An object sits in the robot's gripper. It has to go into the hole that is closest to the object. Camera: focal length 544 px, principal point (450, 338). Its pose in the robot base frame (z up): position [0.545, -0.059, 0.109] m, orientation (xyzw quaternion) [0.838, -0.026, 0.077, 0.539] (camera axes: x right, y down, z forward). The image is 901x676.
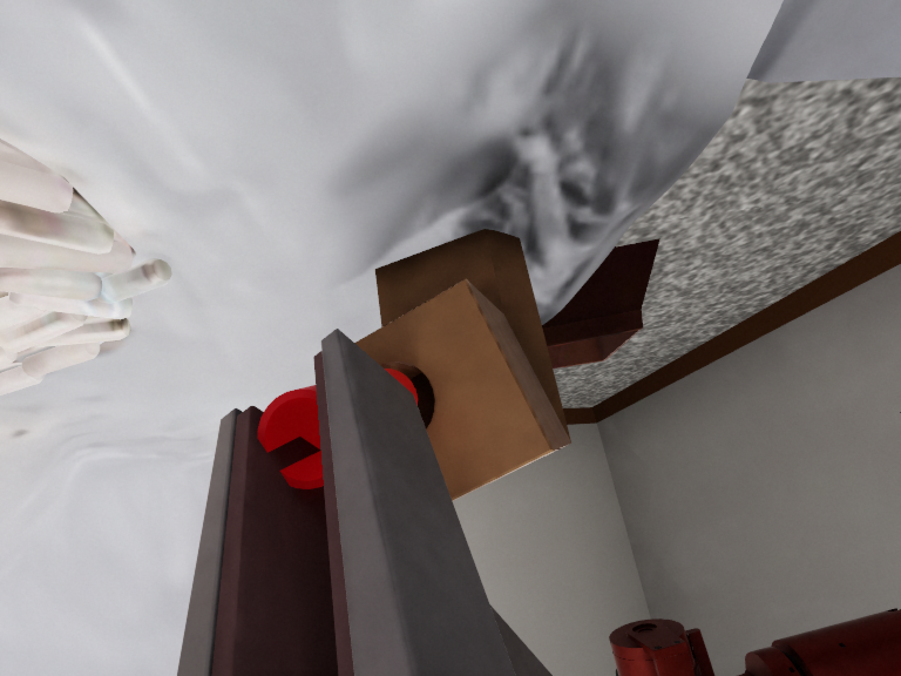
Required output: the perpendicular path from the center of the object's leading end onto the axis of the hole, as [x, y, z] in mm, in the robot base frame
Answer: [0.5, 0.0, 0.7]
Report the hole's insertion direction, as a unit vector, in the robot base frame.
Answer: [0.37, -0.91, -0.21]
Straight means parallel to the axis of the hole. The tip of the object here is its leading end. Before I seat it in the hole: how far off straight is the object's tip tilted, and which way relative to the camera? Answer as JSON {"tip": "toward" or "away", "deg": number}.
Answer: {"tip": "away", "deg": 8}
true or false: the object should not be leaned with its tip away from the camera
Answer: true
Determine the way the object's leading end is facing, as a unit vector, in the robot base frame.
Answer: [0.28, -0.88, -0.39]
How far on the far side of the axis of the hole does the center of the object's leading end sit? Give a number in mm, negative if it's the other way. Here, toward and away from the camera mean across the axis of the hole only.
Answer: 0.7
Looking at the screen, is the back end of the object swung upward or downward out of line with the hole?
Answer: downward
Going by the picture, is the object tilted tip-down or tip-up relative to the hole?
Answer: tip-up
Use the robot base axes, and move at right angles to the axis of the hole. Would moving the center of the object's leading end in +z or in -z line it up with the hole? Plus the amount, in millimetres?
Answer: +z, 0.7 mm
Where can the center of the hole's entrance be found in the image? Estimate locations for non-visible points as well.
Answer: (394, 403)
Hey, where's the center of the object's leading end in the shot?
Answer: (387, 400)
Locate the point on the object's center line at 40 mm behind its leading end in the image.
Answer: (314, 434)
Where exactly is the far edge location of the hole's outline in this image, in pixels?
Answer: (356, 399)
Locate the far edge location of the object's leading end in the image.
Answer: (356, 398)
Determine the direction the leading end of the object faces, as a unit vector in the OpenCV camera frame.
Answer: [0.18, -0.02, 0.98]
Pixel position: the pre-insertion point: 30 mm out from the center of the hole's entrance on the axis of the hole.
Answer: (331, 397)
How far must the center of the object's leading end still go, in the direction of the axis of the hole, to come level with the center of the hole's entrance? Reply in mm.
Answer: 3.0 mm
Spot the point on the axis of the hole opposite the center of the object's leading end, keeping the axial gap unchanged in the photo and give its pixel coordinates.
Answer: (390, 402)
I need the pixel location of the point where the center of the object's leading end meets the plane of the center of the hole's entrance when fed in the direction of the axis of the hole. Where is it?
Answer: (392, 400)
